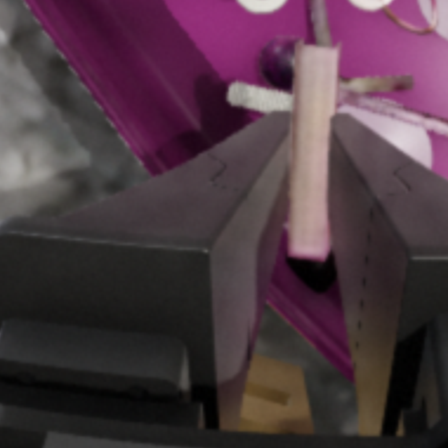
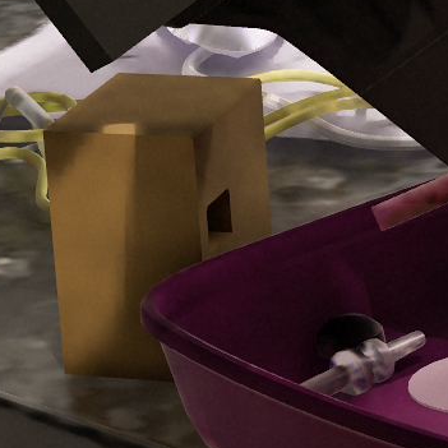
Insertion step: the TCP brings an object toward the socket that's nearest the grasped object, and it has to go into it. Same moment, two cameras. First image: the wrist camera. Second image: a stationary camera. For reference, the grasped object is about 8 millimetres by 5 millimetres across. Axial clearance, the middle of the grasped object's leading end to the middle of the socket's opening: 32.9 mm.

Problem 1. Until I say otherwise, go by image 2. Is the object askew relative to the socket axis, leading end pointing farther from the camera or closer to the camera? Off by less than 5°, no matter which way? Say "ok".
Closer

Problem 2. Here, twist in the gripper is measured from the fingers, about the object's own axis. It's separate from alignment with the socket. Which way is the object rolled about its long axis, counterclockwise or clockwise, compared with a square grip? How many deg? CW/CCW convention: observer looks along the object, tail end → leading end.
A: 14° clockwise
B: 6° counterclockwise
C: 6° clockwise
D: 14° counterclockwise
A

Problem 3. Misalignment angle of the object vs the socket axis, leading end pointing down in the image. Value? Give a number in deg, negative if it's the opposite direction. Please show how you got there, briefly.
Leading end at (379, 218)
10 mm back along its center line: (426, 197)
If it were straight, that would be at (429, 221)
The difference has a component of 23.1 px up in the image
At about 5.23 px/mm, that's 23.1 / 5.23 = 4.4 mm
Its tail end leans asin(4.4 / 10) = 26° that way, so its leading end points down in the image
Final answer: 26

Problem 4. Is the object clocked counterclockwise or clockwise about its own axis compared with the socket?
Clockwise
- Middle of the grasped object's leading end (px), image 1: (308, 253)
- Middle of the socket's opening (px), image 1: (263, 392)
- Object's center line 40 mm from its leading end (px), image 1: (316, 73)
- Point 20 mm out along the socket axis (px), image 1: (291, 309)
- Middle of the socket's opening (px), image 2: (219, 220)
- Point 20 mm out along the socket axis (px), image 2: (315, 225)
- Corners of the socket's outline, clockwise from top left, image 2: (206, 207), (228, 186), (232, 232), (209, 254)
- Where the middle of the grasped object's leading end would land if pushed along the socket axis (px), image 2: (219, 209)
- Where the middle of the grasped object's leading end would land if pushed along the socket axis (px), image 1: (260, 394)

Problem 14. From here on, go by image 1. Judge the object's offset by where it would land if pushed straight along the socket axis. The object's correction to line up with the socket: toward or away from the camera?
Away
